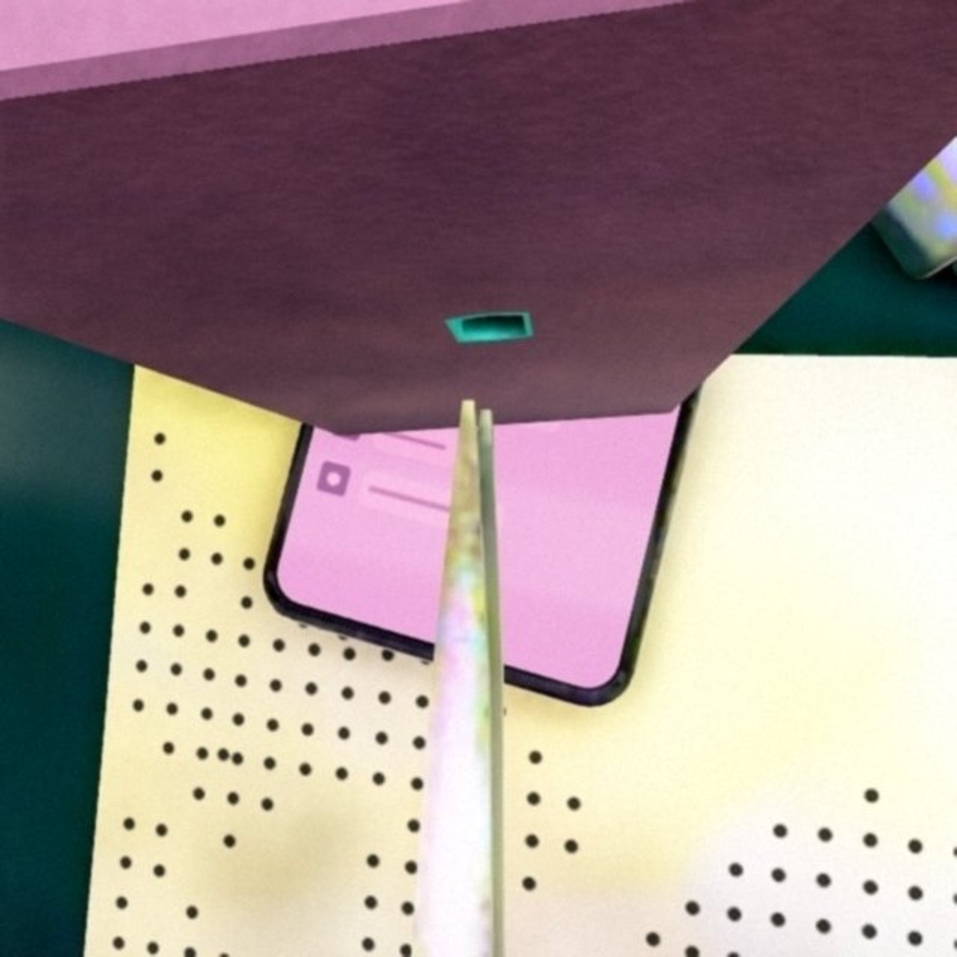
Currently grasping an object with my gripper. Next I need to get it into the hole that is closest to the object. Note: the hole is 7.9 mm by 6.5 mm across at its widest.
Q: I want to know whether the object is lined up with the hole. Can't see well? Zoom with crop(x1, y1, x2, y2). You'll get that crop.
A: crop(280, 310, 700, 730)
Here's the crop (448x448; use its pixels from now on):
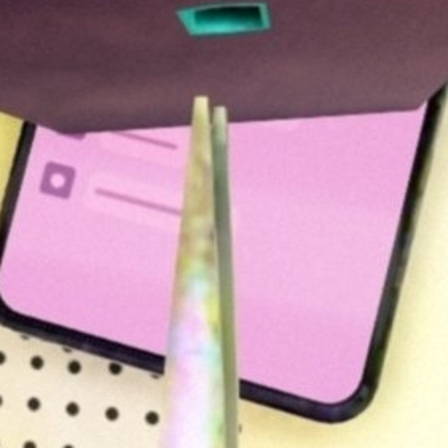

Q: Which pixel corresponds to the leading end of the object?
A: [211, 101]

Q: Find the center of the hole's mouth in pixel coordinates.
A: [225, 19]

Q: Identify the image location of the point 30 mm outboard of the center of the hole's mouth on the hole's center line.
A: [243, 359]

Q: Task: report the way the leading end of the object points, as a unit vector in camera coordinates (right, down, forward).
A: [0.04, -1.00, 0.07]

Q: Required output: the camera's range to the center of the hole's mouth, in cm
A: 6.6 cm

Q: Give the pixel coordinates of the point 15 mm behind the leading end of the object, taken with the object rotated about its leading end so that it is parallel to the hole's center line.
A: [219, 247]

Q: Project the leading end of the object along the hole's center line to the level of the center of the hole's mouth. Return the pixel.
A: [208, 47]

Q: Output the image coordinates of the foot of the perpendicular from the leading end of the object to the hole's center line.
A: [228, 81]

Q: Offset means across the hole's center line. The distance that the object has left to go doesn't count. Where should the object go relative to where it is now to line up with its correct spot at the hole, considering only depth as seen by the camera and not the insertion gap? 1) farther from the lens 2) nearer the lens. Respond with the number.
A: 2

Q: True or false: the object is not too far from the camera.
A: False

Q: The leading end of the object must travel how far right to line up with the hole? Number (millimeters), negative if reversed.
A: 2

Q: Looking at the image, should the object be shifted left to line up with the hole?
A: No

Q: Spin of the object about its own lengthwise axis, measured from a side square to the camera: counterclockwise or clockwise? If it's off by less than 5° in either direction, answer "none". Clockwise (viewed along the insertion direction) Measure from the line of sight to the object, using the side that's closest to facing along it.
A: Counterclockwise

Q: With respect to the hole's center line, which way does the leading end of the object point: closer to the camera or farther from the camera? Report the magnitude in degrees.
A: 1° farther

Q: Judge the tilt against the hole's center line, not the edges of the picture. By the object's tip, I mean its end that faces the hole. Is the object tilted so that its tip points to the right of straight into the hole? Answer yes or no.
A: yes

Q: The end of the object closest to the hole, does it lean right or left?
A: It leans right.

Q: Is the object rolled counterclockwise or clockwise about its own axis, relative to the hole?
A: Counterclockwise
